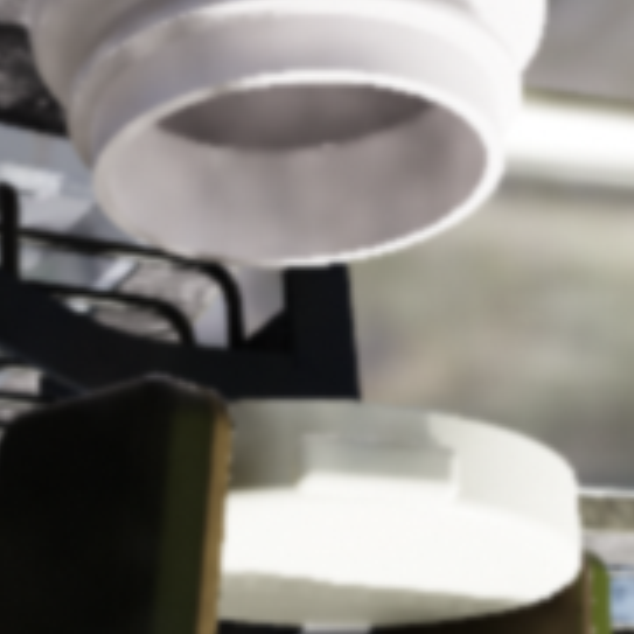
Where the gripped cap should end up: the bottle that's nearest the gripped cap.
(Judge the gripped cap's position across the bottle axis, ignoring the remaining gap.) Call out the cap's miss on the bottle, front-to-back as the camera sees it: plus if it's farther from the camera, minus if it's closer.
+2.7 mm

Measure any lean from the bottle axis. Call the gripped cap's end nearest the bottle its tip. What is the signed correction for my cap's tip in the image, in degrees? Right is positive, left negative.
-5°

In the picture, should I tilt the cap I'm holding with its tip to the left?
Yes

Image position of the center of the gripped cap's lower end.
[315, 483]

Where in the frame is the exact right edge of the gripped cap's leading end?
[574, 488]

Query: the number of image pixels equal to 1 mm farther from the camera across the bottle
5.1

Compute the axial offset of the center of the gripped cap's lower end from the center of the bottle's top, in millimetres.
27.5 mm

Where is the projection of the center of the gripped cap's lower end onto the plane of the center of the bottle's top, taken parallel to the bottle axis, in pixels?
[292, 195]

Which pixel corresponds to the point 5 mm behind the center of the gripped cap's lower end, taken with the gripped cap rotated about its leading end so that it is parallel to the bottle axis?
[319, 541]

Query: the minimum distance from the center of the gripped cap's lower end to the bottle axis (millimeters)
2.7 mm
